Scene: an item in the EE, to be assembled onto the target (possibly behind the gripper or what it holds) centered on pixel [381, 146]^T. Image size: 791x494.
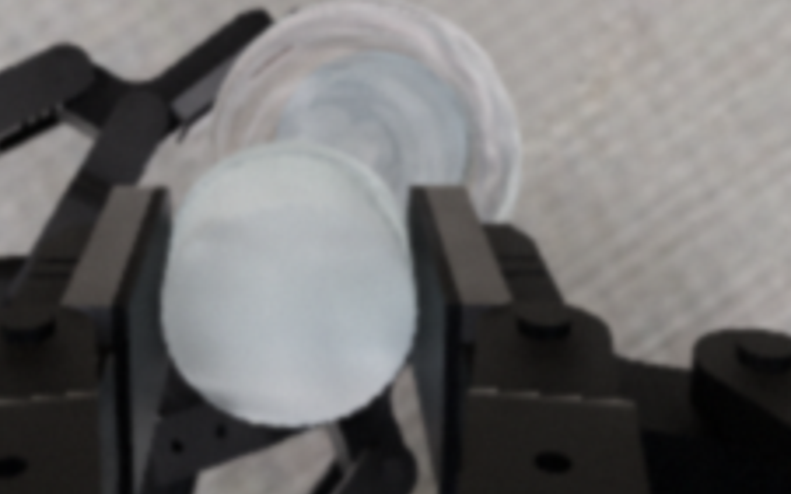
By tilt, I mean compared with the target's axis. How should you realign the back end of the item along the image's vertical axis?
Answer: Tilt it up
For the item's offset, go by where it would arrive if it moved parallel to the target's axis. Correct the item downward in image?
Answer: No
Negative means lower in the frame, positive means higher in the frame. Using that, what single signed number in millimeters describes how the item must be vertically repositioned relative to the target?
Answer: +14.0 mm
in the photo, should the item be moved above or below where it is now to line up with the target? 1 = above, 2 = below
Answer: 1
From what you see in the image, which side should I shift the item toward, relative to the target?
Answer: The right
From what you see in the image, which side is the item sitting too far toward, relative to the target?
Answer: The left
